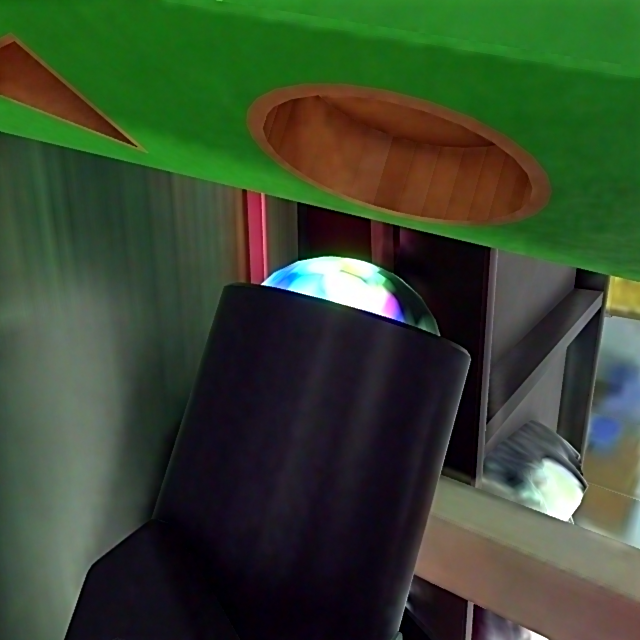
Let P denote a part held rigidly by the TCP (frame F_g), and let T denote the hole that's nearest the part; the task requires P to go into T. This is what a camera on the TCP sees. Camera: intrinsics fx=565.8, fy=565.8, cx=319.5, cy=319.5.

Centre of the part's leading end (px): (362, 264)
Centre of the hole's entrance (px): (392, 169)
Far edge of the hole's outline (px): (380, 207)
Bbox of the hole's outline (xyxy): [262, 95, 531, 220]
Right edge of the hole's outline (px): (524, 206)
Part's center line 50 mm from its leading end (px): (281, 545)
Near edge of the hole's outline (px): (411, 107)
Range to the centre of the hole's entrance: 9.9 cm
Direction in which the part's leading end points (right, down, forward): [0.28, -0.96, 0.09]
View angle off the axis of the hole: 69.4°
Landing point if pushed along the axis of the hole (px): (387, 180)

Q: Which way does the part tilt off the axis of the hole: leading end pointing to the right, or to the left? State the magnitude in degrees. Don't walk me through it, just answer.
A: Left, 0.4°

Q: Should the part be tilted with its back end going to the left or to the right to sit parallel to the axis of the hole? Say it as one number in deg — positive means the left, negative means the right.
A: 0.4

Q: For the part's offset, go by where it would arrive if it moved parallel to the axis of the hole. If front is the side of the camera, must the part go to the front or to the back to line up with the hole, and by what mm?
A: To the front, 5.7 mm.

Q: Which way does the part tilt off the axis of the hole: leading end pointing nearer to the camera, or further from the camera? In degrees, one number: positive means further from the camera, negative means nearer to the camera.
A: 0.9

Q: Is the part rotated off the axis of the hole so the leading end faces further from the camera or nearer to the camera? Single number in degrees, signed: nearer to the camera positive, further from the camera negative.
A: -0.9

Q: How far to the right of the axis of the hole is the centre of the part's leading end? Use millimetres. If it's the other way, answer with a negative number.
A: -0.2
